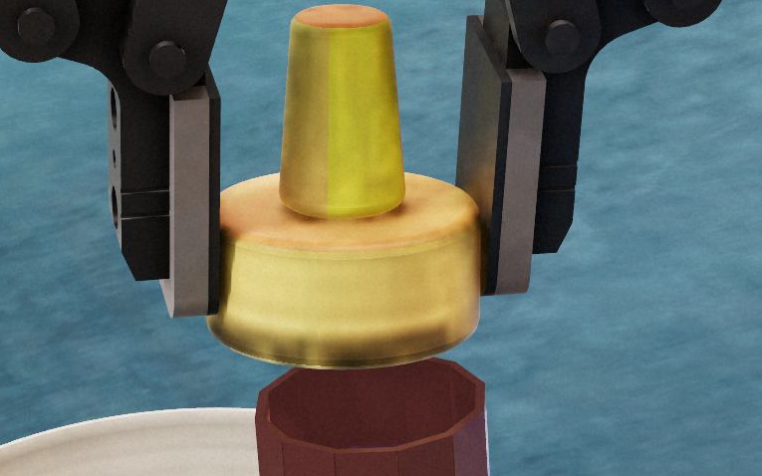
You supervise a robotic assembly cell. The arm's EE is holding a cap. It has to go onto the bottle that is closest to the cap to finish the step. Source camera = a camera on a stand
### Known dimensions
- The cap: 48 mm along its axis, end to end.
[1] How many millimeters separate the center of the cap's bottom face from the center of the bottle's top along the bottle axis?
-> 11.2 mm

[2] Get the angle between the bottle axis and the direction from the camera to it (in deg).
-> 64 degrees

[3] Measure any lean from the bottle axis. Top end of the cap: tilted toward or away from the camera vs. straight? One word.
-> away

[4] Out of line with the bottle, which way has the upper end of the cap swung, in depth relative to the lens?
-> Away from the lens

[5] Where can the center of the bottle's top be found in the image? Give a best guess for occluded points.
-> [370, 400]

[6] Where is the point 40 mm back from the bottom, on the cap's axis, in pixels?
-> [341, 67]

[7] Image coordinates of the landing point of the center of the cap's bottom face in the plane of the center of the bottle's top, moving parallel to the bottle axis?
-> [348, 393]

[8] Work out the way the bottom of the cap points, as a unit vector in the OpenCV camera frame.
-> [0.00, 0.95, 0.31]

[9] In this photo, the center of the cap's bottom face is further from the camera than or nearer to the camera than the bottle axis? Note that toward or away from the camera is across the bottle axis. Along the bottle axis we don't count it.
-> Further

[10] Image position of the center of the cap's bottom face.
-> [343, 326]
